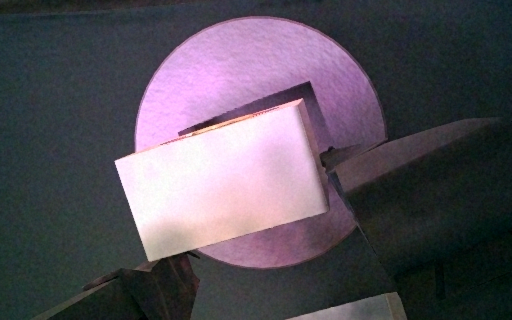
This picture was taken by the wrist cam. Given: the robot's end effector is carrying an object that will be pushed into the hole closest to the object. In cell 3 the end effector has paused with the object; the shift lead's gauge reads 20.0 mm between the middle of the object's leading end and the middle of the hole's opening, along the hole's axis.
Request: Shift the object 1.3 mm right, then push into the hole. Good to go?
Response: Not yet. Roll the object 4 degrees counterclockwise, as seen from its back end. Then make that move, and slide it straight in.
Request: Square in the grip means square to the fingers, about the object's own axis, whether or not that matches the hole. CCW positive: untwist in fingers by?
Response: +8°
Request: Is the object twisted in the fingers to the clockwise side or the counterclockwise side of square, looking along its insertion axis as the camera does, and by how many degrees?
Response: the clockwise side, 8 degrees
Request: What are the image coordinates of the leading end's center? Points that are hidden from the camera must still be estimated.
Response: (244, 159)
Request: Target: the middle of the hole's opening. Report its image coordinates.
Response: (257, 146)
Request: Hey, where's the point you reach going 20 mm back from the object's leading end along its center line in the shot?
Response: (232, 172)
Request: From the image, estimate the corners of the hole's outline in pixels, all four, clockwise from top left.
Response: (176, 131), (309, 79), (340, 162), (208, 211)
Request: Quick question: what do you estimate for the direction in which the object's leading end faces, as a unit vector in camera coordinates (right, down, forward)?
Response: [0.11, -0.14, 0.98]
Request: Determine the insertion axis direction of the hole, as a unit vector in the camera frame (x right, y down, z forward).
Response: [0.11, -0.14, 0.98]
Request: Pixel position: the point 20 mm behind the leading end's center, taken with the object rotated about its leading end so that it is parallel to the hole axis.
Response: (232, 172)
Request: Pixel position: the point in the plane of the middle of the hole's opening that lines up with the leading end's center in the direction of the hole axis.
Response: (253, 150)
